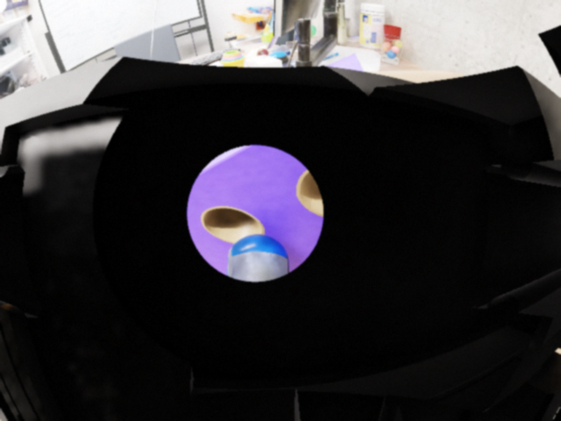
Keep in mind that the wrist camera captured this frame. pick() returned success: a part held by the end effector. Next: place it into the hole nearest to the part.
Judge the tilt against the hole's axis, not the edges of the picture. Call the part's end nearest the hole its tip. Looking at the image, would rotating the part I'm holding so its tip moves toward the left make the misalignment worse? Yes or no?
Yes
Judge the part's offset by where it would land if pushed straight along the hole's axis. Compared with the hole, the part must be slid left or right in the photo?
Left
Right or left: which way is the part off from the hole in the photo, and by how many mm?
Right, 15.8 mm
